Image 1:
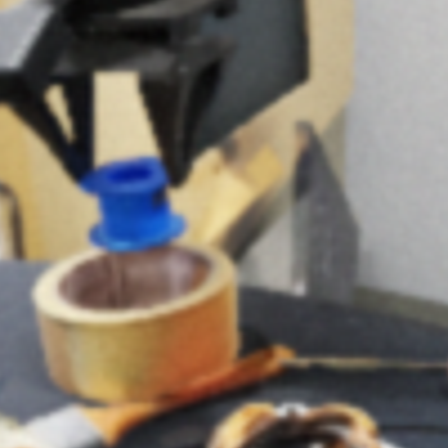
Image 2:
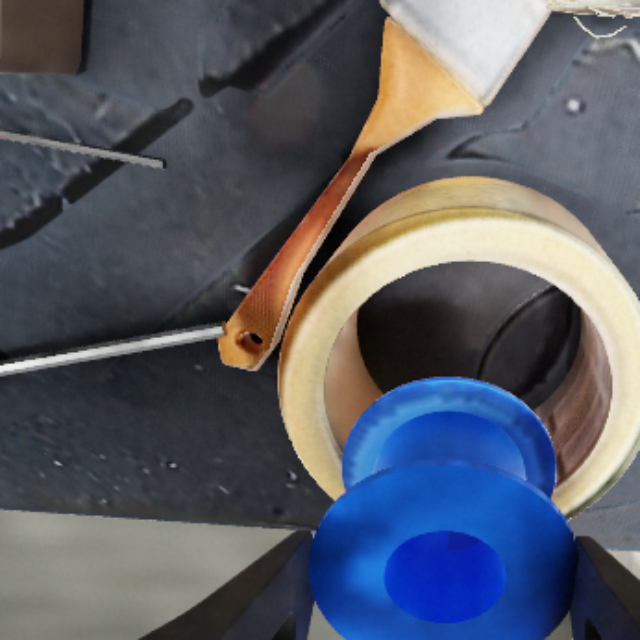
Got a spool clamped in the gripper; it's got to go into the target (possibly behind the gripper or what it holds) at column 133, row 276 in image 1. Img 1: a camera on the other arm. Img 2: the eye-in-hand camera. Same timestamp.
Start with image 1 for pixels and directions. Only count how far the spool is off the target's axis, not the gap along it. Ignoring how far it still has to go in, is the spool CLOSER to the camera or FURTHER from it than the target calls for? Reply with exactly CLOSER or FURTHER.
FURTHER

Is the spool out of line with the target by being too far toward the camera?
No

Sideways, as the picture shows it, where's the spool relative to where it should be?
Too far right

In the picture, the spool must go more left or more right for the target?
More left

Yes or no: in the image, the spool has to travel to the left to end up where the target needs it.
Yes
